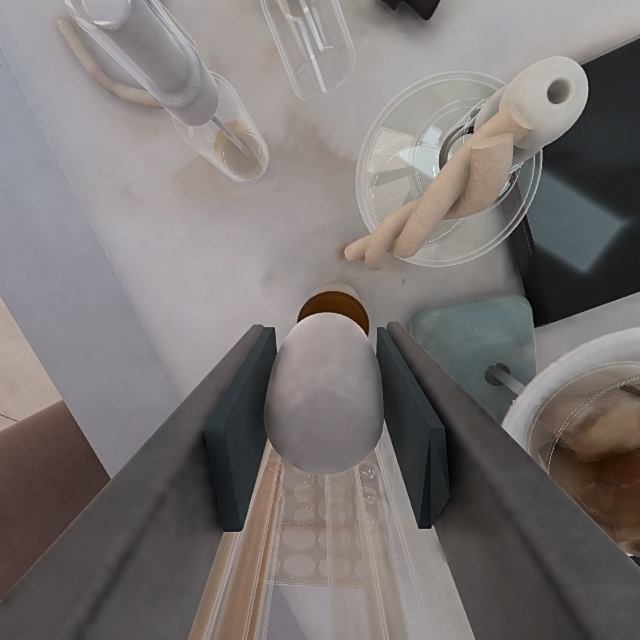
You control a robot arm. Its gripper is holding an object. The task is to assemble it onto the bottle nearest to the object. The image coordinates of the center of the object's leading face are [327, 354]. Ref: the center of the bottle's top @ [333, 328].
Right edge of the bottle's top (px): [368, 329]
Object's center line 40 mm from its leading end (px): [323, 419]
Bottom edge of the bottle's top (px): [332, 362]
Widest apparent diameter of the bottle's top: 70 px
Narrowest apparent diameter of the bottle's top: 68 px
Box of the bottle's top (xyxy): [298, 293, 368, 362]
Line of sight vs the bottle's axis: 14.0°
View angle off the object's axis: 18.7°
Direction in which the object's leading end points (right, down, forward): [0.05, -0.20, 0.98]
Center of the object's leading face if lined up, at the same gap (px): [333, 346]
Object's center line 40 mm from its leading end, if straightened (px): [322, 421]
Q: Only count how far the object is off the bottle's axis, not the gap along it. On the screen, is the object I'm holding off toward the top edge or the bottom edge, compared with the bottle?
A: bottom
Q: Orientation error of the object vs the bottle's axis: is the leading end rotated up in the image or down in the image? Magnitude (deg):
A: Down, 0.7°
